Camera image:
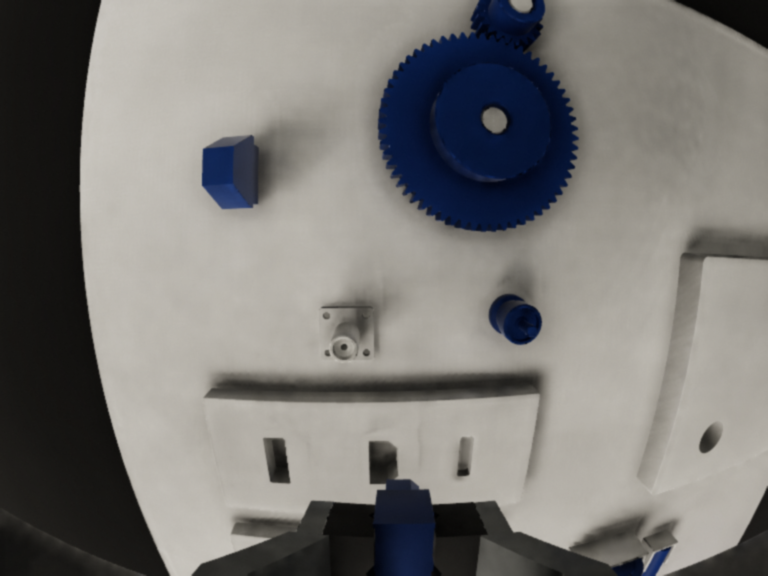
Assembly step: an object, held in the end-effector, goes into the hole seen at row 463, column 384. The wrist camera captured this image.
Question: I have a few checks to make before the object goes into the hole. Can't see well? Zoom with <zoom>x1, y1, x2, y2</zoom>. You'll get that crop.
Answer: <zoom>190, 236, 530, 576</zoom>
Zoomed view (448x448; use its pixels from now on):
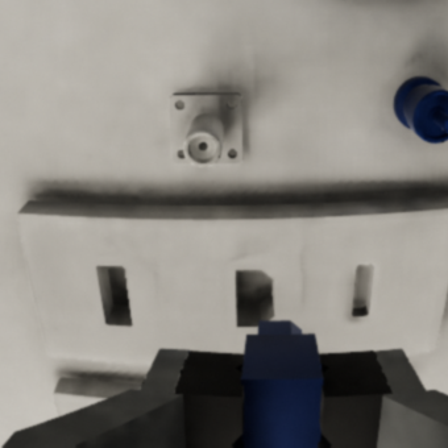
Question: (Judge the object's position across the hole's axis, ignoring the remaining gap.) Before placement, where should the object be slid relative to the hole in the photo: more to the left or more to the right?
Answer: It should be slid more to the left.
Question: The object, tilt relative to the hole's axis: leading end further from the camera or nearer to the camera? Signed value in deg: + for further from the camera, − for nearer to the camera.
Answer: 14.2
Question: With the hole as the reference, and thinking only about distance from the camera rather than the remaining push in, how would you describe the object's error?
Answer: Closer to the camera than the target
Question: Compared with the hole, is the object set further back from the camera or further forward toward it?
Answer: Further forward
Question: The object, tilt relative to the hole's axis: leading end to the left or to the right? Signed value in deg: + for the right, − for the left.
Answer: 2.7
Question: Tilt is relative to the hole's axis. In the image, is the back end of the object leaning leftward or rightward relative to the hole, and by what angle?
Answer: Leftward, 2.7°
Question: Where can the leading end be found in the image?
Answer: (280, 357)
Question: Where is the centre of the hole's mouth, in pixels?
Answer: (255, 299)
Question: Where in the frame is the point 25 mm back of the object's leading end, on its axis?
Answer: (281, 429)
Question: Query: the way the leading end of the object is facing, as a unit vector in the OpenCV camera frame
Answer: [0.03, 0.07, 1.00]
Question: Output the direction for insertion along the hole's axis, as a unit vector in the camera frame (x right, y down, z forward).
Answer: [-0.03, -0.18, 0.98]
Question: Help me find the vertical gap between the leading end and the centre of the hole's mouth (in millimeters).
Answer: 35 mm
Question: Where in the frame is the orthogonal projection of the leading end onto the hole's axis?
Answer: (261, 393)
